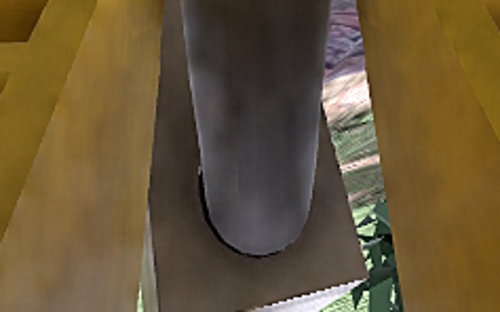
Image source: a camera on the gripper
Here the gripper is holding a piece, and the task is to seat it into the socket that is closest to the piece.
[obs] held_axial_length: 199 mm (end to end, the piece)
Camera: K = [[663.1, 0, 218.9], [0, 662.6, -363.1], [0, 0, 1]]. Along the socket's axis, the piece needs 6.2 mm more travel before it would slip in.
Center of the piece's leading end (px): (257, 185)
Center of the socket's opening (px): (254, 183)
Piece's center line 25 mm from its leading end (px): (257, 136)
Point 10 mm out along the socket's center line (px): (261, 171)
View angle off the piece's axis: 17°
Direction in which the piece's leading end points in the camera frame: [0.04, 0.84, 0.54]
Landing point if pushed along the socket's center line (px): (253, 192)
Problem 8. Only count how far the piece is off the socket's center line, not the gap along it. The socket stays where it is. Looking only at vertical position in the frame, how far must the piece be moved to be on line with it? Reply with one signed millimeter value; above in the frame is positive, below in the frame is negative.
+1.6 mm
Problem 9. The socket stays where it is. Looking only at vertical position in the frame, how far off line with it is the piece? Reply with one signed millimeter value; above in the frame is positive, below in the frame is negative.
-1.6 mm
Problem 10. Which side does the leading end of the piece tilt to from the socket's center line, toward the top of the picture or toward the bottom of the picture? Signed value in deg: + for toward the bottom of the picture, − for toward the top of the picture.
6
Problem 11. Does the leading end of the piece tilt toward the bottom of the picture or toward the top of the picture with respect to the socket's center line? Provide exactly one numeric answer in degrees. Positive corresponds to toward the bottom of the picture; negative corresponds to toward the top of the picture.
6
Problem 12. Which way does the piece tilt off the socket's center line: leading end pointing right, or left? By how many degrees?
9° right
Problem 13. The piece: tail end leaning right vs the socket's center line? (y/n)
No
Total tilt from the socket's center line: 11°
